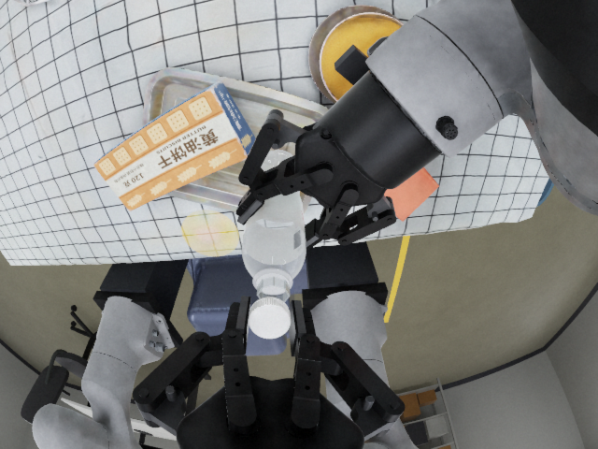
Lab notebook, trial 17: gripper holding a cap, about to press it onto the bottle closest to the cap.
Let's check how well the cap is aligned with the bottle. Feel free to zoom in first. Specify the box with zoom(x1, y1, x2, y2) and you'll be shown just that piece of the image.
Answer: zoom(210, 250, 310, 350)
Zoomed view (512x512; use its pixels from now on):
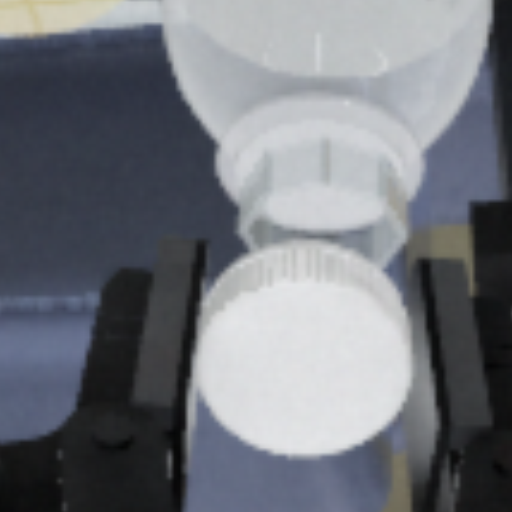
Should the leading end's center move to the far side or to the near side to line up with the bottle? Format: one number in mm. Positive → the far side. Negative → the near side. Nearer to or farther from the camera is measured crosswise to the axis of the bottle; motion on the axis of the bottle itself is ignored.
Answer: -7
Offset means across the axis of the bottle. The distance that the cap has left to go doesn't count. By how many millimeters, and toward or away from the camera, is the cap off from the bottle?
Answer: 7 mm away from the camera.
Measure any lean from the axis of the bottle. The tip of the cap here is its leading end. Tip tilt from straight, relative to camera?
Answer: 24° away from the camera.
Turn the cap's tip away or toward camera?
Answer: toward
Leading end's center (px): (304, 328)
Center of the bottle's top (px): (323, 233)
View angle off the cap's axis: 32°
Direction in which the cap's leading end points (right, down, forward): [-0.09, -0.24, 0.97]
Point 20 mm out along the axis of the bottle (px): (320, 349)
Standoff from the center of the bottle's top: 12 mm
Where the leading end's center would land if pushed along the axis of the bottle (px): (306, 262)
